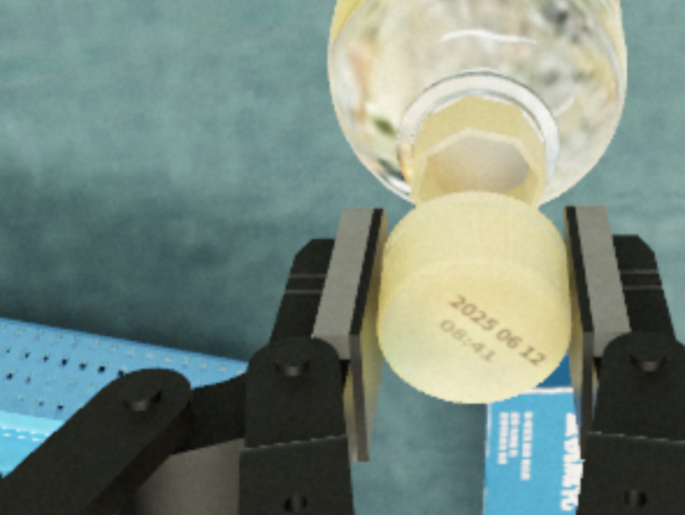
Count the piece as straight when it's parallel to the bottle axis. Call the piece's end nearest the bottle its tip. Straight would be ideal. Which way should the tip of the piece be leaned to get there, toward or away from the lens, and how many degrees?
Away from the lens, 5°
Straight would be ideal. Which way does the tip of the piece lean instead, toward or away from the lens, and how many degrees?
Toward the lens, 5°
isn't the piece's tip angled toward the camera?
yes
